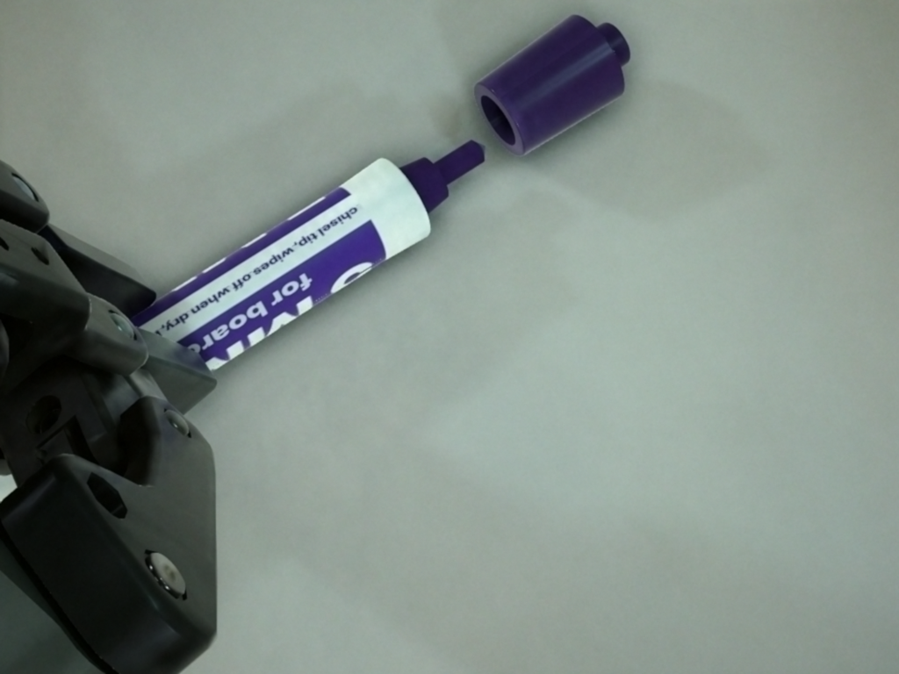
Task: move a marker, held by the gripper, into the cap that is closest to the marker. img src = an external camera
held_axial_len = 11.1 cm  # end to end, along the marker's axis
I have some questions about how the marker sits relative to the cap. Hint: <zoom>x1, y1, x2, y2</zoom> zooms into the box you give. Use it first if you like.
<zoom>320, 50, 550, 280</zoom>
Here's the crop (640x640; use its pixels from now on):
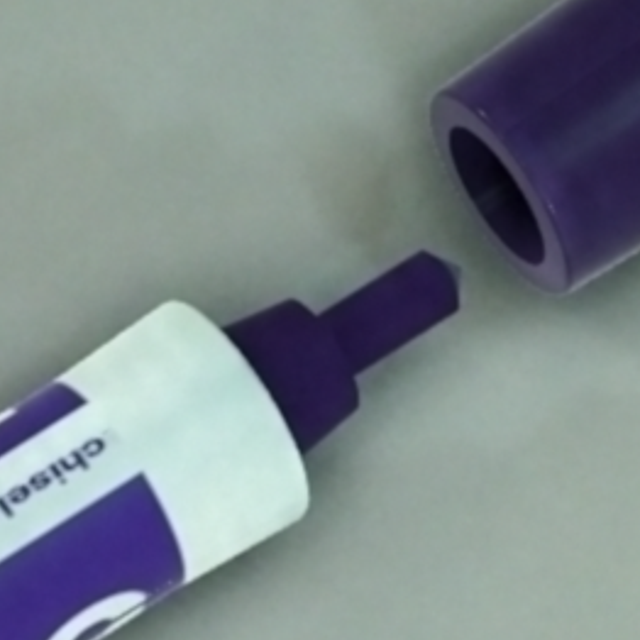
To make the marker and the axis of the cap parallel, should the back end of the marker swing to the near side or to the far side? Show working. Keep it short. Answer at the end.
If it were straight, the marker would be seen about 74° from end-on
It's seen about 70° from end-on
Its back end leans 74 - 70 = 4° to the near side, so its leading end points to the far side
So: far side
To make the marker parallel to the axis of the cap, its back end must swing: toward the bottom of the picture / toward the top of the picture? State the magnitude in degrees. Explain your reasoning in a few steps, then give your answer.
Leading end at (460, 266)
30 mm back along its center line: (104, 492)
If it were straight, that would be at (104, 503)
The difference has a component of 9.4 px toward the top of the picture
At about 14.92 px/mm, that's 9.4 / 14.92 = 0.6 mm
Its back end leans asin(0.6 / 30) = 1° that way, so its leading end points toward the bottom of the picture
So: 1° down
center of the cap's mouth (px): (496, 196)
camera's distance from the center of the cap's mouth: 26.3 cm
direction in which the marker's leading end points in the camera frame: [0.80, -0.54, 0.25]
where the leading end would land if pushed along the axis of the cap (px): (517, 229)
